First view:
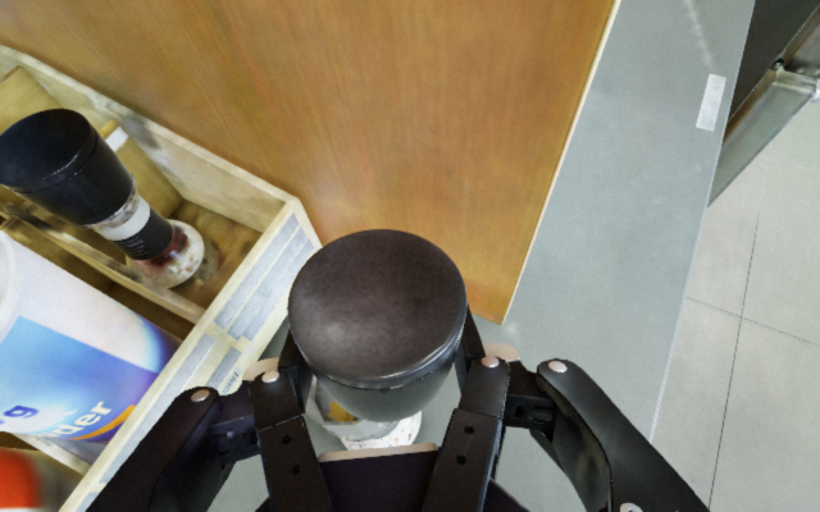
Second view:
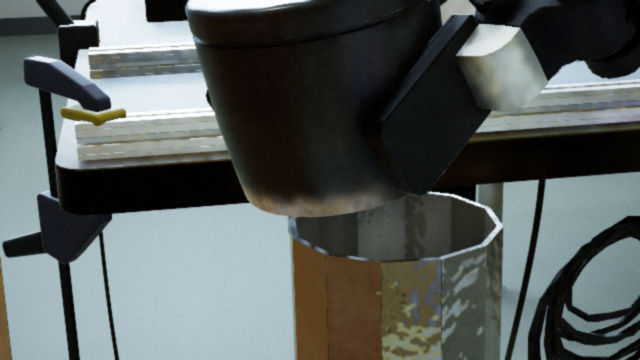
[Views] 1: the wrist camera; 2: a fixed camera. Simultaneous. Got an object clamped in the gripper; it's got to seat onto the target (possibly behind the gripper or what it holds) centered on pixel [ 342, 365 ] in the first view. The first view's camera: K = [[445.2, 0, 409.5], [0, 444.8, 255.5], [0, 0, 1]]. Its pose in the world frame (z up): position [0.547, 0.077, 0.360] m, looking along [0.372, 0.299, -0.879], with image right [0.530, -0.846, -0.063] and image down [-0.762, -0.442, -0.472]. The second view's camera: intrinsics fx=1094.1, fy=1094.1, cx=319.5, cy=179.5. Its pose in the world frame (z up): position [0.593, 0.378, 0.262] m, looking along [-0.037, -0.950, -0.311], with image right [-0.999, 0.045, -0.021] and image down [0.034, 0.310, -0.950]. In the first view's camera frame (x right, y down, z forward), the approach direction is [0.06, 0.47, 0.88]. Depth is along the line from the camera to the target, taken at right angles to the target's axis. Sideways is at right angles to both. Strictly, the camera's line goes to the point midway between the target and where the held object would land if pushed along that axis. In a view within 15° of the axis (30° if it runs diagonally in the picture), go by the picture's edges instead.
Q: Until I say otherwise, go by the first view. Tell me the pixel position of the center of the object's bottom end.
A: (385, 360)
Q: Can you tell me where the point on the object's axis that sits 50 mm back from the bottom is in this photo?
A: (376, 293)
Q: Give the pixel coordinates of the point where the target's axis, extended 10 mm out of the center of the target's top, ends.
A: (337, 358)
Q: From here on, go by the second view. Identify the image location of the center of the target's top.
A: (394, 221)
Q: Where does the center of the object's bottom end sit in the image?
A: (346, 174)
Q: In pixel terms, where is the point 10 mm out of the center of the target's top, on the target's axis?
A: (394, 181)
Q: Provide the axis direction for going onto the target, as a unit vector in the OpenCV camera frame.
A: [0.02, 0.95, 0.31]
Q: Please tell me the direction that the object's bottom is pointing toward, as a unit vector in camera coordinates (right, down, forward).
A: [0.19, 0.91, 0.37]
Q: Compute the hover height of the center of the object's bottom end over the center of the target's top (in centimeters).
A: 0.7 cm
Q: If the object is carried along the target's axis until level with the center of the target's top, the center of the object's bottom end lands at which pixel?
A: (347, 200)
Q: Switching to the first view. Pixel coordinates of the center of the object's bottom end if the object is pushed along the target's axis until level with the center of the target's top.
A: (387, 364)
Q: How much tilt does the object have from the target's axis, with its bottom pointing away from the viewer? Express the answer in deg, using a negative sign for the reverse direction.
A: -7
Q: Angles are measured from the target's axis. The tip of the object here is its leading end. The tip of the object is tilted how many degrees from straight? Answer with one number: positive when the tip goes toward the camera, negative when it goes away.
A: +7°
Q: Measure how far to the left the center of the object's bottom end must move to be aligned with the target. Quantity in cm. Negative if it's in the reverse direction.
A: 1.6
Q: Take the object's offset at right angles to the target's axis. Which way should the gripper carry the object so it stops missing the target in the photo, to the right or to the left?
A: It should carry it to the left.
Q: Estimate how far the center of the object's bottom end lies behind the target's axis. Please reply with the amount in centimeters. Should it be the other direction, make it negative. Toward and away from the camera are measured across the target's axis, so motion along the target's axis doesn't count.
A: -1.1
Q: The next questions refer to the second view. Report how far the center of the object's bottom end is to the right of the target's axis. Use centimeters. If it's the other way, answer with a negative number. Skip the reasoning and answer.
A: -1.1
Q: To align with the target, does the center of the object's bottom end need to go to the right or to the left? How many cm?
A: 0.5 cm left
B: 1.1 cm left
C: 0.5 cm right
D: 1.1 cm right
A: D
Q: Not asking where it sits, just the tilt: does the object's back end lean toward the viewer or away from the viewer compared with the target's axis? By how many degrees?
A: Toward, 4°
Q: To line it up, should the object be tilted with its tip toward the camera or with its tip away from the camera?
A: Tilt it 4° with its tip toward the camera.
